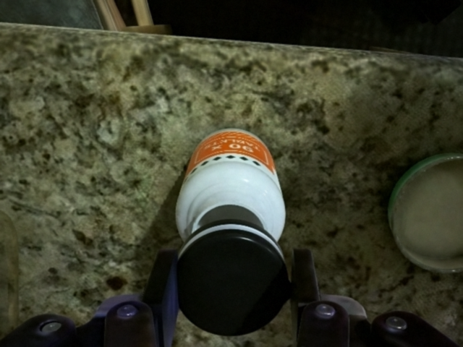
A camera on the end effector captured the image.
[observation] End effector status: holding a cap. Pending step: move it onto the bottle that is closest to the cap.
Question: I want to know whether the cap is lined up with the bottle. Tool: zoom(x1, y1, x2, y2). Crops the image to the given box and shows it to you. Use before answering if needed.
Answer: zoom(140, 177, 310, 347)
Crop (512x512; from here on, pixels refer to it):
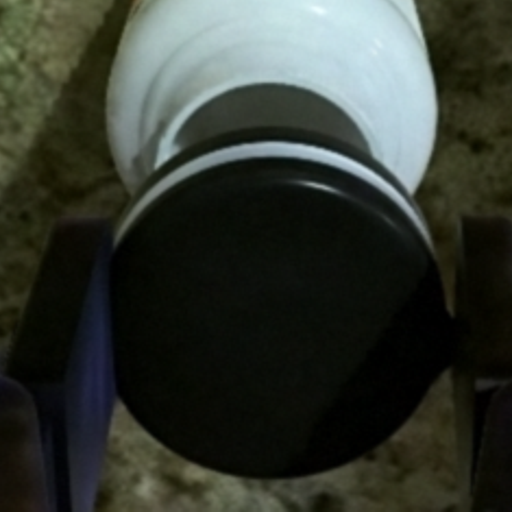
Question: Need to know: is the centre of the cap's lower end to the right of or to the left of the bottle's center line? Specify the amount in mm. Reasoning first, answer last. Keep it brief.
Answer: Leading end at [271, 277], bottle at [269, 182]
Gap along the axis ≈ 22.9 mm
Pushed straight on, it lands at [273, 198]
Its miss has a component of 4.1 px to the right
Scale that way ≈ 7.3 px/mm
Offset = 4.1 / 7.3 = 0.6 mm
=> 0.6 mm right
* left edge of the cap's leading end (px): [107, 274]
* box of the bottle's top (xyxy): [154, 74, 385, 287]
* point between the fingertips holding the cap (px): [273, 289]
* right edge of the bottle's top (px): [386, 185]
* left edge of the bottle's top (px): [153, 180]
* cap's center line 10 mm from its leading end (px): [272, 317]
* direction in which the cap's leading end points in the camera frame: [-0.01, -0.28, 0.96]
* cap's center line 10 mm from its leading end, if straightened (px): [270, 317]
